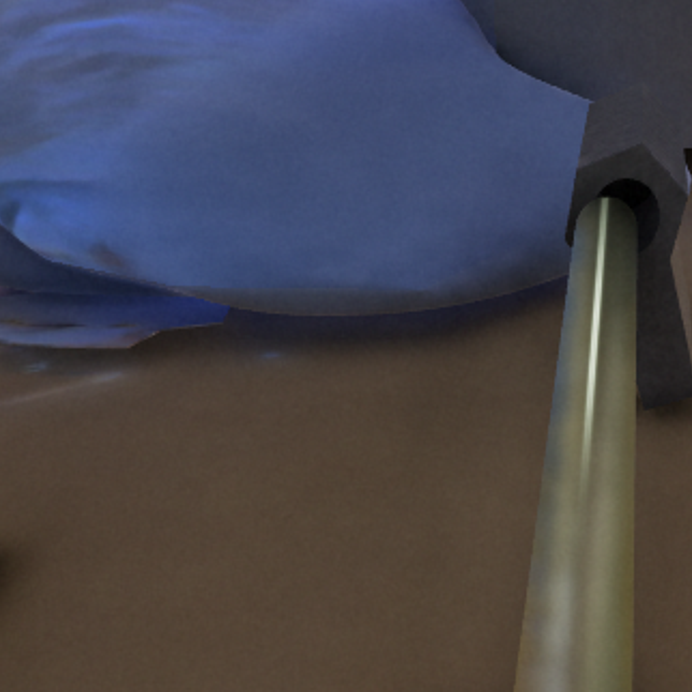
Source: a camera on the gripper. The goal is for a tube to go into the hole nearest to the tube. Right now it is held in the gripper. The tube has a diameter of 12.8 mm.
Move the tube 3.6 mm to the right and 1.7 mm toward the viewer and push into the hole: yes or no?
No. Tilt the tube's tail end 3° toward the viewer, pivoting on its leading end. Then make that move, and slide it straight in.
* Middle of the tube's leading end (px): (606, 231)
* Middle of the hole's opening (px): (624, 219)
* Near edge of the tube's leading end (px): (608, 196)
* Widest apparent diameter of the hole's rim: 79 px
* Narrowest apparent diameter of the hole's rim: 70 px
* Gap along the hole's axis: 2.3 mm
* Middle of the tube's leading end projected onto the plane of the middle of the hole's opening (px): (606, 227)
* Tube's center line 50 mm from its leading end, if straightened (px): (595, 338)
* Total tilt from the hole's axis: 3°
